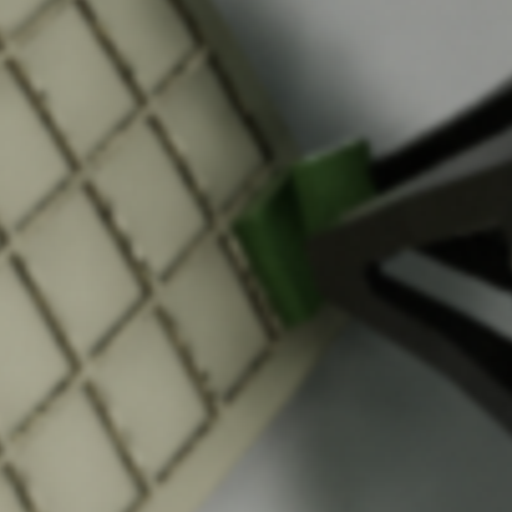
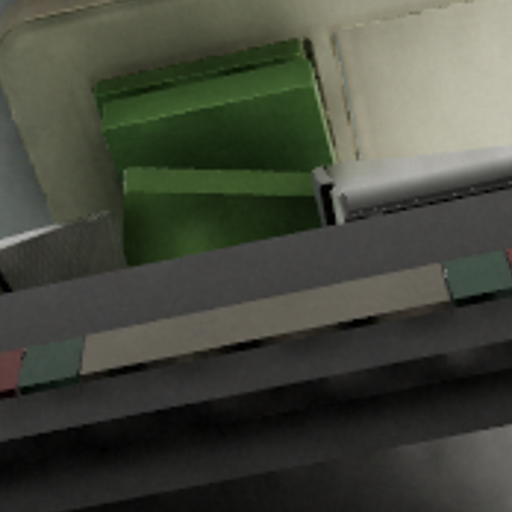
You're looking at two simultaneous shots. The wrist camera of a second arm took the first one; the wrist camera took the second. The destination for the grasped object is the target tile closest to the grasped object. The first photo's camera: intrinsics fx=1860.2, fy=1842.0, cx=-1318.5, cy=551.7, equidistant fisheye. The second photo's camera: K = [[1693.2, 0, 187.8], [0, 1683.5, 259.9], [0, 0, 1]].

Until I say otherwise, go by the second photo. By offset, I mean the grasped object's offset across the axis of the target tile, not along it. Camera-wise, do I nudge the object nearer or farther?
nearer
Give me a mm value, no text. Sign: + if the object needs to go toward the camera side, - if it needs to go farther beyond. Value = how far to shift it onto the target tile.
3.1
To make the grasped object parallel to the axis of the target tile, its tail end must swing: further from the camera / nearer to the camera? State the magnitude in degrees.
9° further
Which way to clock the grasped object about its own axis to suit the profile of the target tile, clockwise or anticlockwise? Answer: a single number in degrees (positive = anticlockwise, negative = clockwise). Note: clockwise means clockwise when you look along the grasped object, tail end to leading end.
17
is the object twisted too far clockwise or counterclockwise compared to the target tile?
clockwise
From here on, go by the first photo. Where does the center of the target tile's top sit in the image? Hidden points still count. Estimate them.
[307, 239]
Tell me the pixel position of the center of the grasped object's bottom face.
[334, 212]
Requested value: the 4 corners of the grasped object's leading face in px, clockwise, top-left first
[289, 164], [349, 140], [376, 259], [318, 287]
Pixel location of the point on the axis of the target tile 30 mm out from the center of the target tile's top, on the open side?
[408, 203]
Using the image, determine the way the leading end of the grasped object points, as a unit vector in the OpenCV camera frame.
[-0.06, -0.04, 1.00]
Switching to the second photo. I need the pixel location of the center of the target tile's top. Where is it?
[231, 188]
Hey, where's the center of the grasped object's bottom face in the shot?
[230, 262]
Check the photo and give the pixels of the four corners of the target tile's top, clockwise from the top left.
[99, 129], [314, 82], [355, 243], [156, 283]
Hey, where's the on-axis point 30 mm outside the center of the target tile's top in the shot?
[242, 367]
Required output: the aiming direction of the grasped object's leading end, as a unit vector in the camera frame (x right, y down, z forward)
[-0.01, -0.54, 0.84]
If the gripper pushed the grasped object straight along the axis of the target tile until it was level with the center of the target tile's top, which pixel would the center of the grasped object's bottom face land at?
[227, 208]
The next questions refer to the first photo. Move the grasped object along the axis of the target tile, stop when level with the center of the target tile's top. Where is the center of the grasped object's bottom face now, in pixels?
[302, 224]
